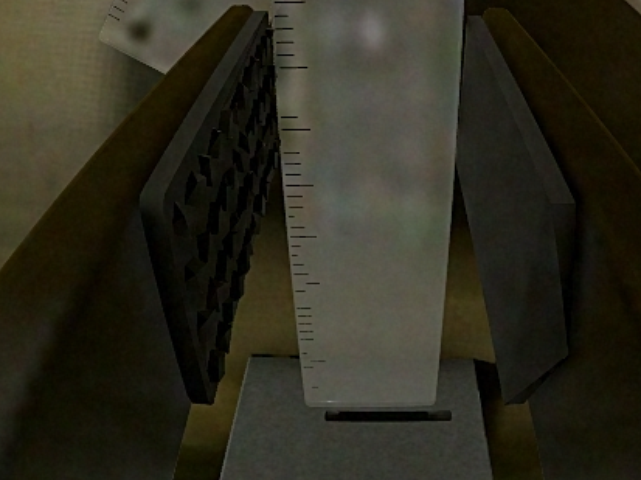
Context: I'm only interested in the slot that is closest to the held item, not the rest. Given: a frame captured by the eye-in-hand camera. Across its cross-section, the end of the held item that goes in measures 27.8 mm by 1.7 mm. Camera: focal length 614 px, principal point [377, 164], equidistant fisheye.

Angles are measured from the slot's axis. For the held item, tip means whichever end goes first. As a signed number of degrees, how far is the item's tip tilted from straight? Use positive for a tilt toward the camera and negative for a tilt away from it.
-2°
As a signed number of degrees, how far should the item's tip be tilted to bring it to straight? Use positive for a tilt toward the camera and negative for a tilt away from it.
+2°
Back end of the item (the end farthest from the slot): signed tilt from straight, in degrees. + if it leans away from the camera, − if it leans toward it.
-2°
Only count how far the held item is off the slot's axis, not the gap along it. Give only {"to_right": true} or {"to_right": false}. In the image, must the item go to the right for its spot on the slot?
{"to_right": true}
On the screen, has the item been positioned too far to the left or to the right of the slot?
It has been positioned too far to the left.
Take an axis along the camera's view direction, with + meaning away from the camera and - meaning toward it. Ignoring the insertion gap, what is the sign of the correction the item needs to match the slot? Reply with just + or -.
+
